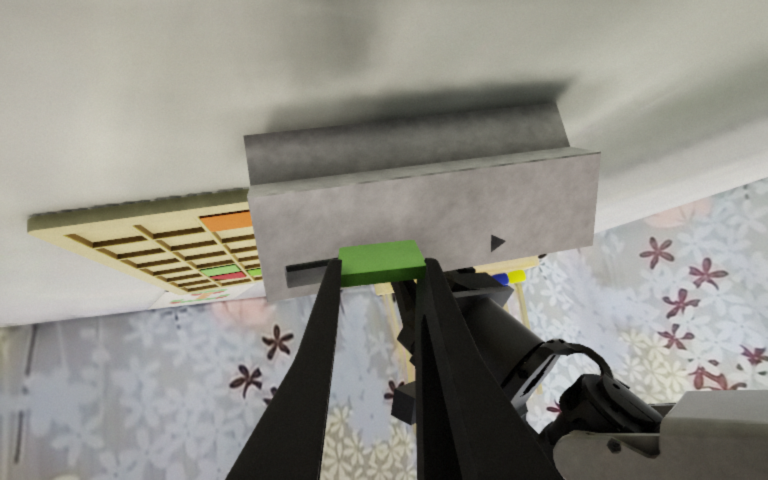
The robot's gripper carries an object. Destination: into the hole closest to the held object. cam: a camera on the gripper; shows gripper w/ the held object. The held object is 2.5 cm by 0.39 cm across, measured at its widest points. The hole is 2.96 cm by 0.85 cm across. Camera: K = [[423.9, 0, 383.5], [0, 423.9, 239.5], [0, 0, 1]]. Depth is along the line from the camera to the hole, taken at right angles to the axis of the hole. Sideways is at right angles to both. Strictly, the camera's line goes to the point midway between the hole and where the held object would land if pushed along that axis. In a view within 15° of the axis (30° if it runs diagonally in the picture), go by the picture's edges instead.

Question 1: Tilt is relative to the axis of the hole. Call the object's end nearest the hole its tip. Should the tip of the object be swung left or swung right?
It should be swung left.
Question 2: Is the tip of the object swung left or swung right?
It's swung right.
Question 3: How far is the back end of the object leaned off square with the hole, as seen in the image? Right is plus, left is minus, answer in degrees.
-8°
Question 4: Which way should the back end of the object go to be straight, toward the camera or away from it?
Away from the camera, by 5°.
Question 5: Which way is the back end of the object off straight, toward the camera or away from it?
Toward the camera, by 5°.
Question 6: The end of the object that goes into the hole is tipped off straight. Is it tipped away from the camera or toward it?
away
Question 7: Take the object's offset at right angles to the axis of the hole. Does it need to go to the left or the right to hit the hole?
left
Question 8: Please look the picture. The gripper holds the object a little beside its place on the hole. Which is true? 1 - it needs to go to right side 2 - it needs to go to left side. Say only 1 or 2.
2
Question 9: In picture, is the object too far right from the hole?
Yes
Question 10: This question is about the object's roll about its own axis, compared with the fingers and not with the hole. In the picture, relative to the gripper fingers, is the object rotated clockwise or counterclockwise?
It's rotated counterclockwise.
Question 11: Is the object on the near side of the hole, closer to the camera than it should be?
Yes
